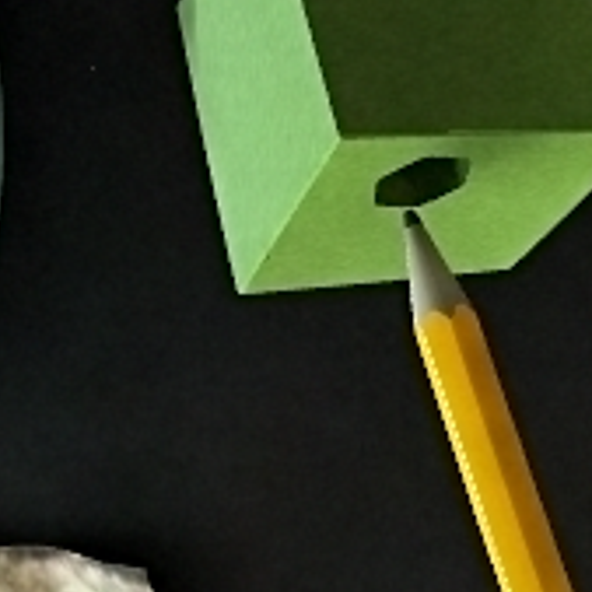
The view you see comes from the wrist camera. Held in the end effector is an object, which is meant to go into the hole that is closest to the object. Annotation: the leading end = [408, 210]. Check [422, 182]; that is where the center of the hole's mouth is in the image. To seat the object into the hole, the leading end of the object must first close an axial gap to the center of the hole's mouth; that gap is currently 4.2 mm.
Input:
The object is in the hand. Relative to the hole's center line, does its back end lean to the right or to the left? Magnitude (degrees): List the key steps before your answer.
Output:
Leading end at [408, 210]
30 mm back along its center line: [485, 441]
If it were straight, that would be at [480, 438]
The difference has a component of 3.3 px to the right
At about 8.63 px/mm, that's 3.3 / 8.63 = 0.4 mm
Its back end leans asin(0.4 / 30) = 1° that way, so its leading end points to the left
Answer: 1° right

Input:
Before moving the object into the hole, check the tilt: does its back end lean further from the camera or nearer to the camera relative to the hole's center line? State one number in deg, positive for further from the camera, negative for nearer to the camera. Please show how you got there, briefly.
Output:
If it were straight, the object would be seen about 66° from end-on
It's seen about 72° from end-on
Its back end leans 72 - 66 = 6° further from the camera, so its leading end points nearer to the camera
Answer: 6

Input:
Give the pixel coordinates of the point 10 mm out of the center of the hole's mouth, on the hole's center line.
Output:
[444, 252]

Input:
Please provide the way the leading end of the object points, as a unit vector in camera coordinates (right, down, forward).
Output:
[-0.32, -0.89, 0.34]

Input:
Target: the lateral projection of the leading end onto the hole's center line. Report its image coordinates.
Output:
[431, 211]

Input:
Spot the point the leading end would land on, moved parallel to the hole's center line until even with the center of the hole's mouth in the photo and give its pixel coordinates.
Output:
[399, 181]
